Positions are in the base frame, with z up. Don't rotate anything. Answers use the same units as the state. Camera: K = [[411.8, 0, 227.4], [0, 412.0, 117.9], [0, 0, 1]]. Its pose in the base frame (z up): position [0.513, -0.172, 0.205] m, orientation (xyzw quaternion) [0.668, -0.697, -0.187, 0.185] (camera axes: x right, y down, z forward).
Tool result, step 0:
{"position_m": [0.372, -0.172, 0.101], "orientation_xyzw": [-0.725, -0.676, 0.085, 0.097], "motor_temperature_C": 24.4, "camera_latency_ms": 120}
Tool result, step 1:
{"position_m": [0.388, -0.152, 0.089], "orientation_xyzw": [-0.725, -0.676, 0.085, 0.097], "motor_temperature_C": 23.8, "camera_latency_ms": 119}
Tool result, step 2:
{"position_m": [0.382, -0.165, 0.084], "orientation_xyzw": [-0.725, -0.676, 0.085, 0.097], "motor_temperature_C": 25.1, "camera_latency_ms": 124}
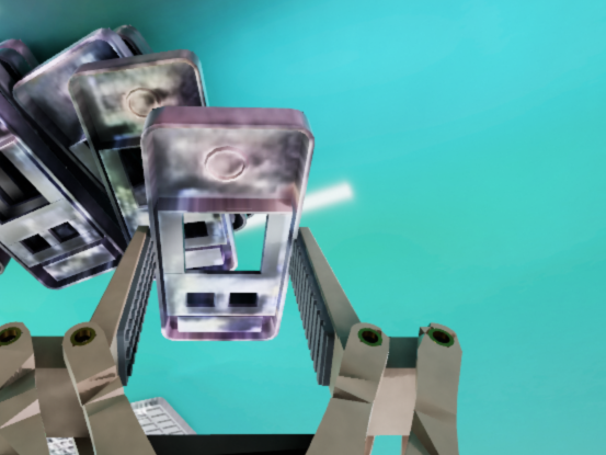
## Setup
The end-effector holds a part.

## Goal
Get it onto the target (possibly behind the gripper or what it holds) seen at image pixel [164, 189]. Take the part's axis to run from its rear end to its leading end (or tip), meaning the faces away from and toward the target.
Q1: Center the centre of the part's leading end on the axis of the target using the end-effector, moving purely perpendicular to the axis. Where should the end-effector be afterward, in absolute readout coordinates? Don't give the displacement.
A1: [0.383, -0.136, 0.084]
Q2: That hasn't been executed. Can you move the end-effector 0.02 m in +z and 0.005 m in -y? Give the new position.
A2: [0.382, -0.170, 0.104]
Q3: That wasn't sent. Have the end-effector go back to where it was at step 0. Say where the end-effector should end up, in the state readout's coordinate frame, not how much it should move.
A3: [0.372, -0.172, 0.101]
